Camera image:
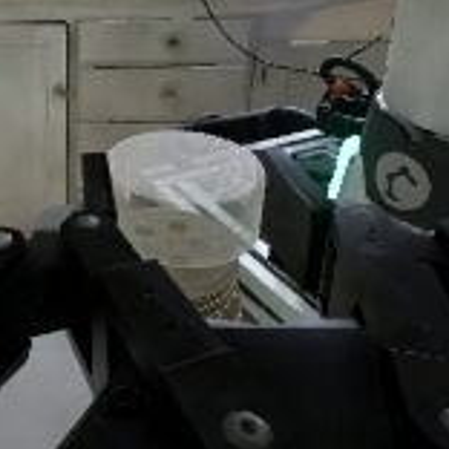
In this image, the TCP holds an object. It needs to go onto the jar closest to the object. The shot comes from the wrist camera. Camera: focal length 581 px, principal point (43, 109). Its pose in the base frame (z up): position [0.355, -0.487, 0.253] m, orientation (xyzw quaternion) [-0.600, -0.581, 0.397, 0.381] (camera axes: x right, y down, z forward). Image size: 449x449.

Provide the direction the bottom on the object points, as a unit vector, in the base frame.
[0.00, 0.01, -1.00]
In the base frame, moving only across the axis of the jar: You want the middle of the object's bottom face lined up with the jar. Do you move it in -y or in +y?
-y
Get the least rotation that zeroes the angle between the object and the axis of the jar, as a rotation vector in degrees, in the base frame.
[0, 0, 0]
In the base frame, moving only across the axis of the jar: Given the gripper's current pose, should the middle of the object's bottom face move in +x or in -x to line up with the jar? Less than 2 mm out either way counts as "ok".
ok
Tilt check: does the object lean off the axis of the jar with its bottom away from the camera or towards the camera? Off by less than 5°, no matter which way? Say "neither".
neither
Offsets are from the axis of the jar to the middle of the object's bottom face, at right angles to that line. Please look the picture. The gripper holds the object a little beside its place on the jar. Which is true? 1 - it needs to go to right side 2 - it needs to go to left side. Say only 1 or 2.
2
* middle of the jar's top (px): (169, 242)
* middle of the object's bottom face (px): (178, 218)
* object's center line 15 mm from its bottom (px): (181, 173)
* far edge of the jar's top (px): (171, 206)
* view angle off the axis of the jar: 54°
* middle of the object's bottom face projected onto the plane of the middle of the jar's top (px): (177, 243)
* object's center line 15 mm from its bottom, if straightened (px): (181, 173)
